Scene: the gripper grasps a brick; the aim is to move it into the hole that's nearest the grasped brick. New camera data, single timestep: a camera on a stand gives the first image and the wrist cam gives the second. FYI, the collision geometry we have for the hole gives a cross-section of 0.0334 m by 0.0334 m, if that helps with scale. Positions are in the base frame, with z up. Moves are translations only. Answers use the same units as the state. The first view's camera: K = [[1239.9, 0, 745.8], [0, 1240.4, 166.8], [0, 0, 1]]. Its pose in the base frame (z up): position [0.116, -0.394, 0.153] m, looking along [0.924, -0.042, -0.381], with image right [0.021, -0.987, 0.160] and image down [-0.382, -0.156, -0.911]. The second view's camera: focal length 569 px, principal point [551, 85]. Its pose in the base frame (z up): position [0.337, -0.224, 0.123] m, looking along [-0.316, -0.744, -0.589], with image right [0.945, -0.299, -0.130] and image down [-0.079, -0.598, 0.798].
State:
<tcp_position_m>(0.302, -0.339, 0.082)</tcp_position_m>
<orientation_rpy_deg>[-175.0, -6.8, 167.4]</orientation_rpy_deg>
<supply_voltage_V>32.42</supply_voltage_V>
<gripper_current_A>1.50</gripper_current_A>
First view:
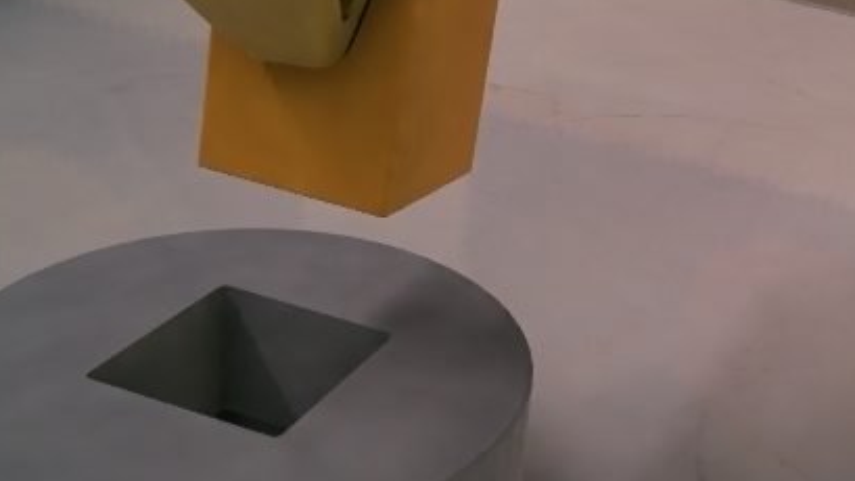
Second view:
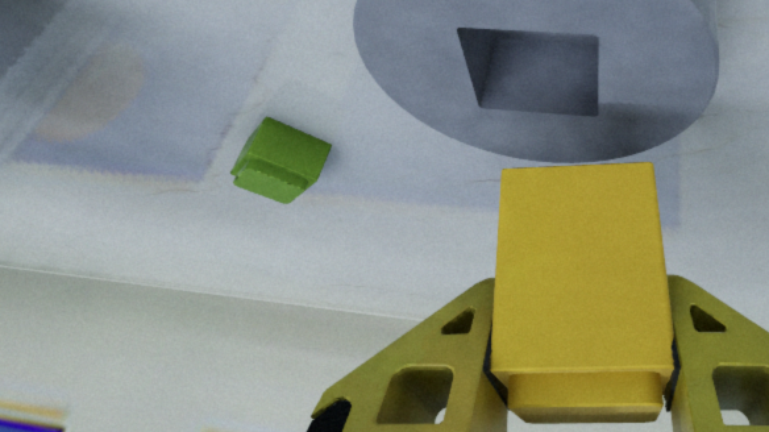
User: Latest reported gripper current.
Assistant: 1.50 A
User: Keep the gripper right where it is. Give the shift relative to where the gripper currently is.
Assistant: (0.000, 0.000, 0.000)
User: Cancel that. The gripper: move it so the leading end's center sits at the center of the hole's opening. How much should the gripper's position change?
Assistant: (-0.013, 0.010, -0.029)
